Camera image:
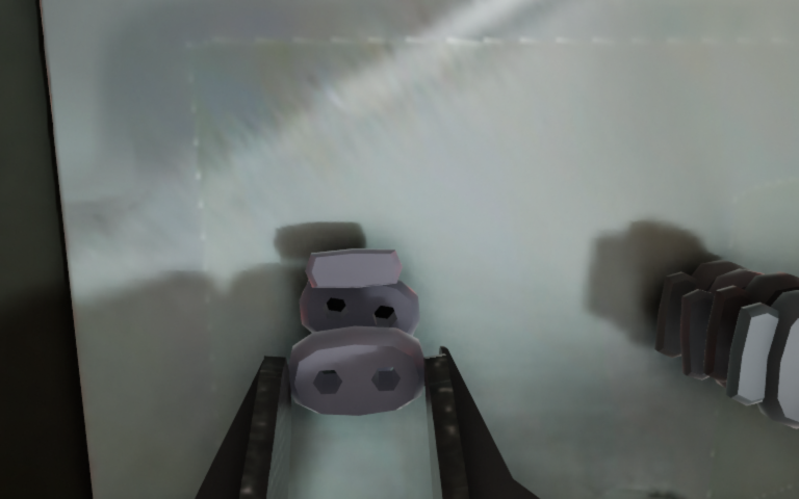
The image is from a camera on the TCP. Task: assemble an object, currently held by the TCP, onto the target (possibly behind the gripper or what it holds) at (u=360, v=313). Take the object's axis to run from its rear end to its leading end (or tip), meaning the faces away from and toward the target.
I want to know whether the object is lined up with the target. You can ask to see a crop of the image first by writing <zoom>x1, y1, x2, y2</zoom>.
<zoom>210, 250, 440, 480</zoom>
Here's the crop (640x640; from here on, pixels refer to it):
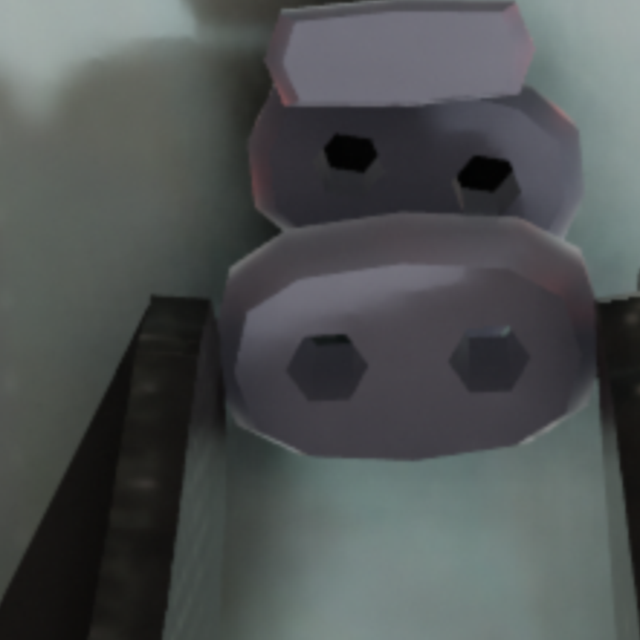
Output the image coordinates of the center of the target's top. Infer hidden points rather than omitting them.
(418, 178)
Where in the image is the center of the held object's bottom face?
(410, 309)
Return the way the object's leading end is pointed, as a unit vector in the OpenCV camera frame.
[-0.04, -0.26, 0.96]
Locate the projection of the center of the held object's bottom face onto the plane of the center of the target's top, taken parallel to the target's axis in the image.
(410, 257)
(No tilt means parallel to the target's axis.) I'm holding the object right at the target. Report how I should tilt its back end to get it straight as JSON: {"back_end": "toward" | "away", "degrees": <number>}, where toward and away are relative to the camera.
{"back_end": "toward", "degrees": 7}
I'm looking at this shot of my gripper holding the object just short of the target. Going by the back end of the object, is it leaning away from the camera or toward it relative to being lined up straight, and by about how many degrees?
Away from the camera, 7°
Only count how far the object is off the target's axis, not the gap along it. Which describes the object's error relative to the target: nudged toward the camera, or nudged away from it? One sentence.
It's nudged away from the camera.
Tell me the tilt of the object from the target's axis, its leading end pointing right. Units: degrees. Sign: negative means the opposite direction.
1
